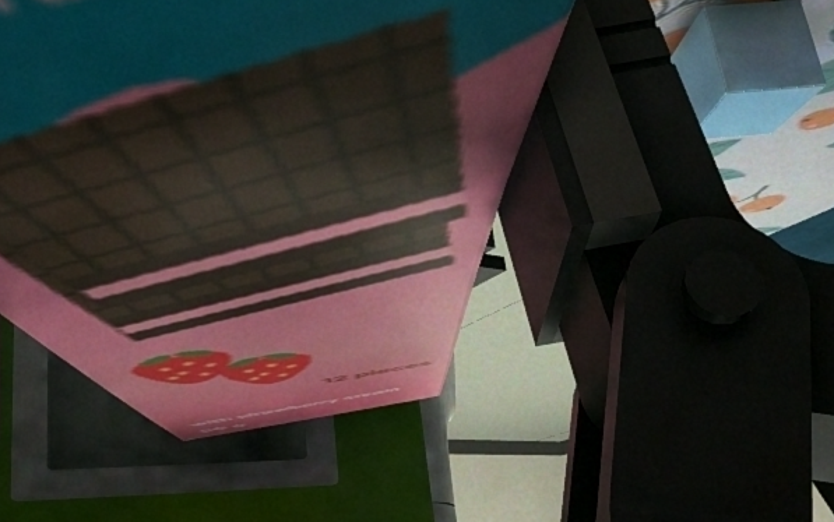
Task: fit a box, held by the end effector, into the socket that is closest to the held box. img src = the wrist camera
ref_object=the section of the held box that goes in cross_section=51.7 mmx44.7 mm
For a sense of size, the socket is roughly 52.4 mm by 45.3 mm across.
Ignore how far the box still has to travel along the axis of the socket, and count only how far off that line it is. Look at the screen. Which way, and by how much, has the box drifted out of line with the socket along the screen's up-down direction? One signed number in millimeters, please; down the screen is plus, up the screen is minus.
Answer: -7 mm

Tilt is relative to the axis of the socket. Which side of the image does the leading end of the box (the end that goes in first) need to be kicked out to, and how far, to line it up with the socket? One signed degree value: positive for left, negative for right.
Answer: 21°

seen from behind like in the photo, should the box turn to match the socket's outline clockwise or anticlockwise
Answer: clockwise

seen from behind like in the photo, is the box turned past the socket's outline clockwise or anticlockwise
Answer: anticlockwise

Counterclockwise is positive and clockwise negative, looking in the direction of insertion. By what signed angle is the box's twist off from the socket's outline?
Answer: +4°

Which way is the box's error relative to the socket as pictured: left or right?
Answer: Right

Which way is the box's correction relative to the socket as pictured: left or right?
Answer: Left

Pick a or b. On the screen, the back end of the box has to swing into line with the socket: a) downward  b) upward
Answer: b

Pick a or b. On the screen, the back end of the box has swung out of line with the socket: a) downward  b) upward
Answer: a

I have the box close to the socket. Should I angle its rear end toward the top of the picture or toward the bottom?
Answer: Top
